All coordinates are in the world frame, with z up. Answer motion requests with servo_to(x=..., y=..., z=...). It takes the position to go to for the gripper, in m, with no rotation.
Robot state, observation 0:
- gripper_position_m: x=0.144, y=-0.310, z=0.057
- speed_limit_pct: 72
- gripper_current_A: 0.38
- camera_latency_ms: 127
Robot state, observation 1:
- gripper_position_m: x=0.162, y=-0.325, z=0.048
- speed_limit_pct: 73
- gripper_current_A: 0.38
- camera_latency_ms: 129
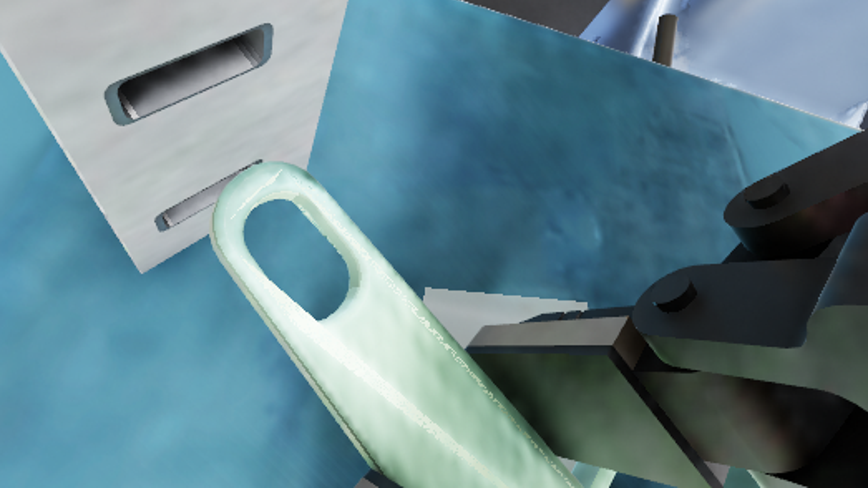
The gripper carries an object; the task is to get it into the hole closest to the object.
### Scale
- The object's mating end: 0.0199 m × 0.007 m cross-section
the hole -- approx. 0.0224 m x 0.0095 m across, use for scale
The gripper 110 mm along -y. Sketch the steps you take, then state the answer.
Now at x=0.162, y=-0.325, z=0.048
Move by x=0.000, y=-0.110, z=0.000
x: 0.162 + 0.000 = 0.162
y: -0.325 - 0.110 = -0.435
z: 0.048 + 0.000 = 0.048
So: servo_to(x=0.162, y=-0.435, z=0.048)
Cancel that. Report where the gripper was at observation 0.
x=0.144, y=-0.310, z=0.057
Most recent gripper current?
0.38 A
